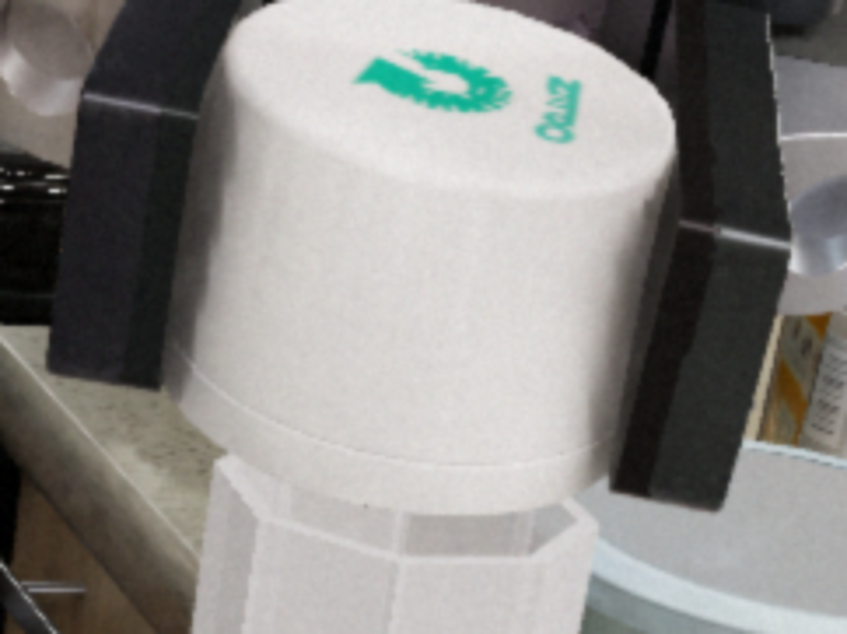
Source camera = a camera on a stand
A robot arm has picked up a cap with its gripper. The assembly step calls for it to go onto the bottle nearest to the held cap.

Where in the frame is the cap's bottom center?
[397, 387]

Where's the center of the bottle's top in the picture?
[407, 492]

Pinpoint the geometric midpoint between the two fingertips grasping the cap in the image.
[412, 320]

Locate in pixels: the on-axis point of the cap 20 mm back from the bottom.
[447, 124]

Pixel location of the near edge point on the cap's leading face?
[374, 512]

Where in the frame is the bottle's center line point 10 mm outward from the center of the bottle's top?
[429, 359]

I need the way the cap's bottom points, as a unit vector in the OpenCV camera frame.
[-0.23, 0.82, 0.53]

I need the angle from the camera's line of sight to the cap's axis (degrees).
60 degrees

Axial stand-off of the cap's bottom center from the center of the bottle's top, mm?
8 mm

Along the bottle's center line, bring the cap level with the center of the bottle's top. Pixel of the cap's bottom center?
[379, 498]

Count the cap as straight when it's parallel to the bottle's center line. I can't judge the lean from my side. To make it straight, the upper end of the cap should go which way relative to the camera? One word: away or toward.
away

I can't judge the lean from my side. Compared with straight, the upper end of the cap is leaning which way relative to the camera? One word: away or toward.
toward

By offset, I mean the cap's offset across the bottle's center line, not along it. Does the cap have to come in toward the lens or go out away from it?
out

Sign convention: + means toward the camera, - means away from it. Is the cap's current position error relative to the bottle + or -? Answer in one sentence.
The error is +.

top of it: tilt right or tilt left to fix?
left
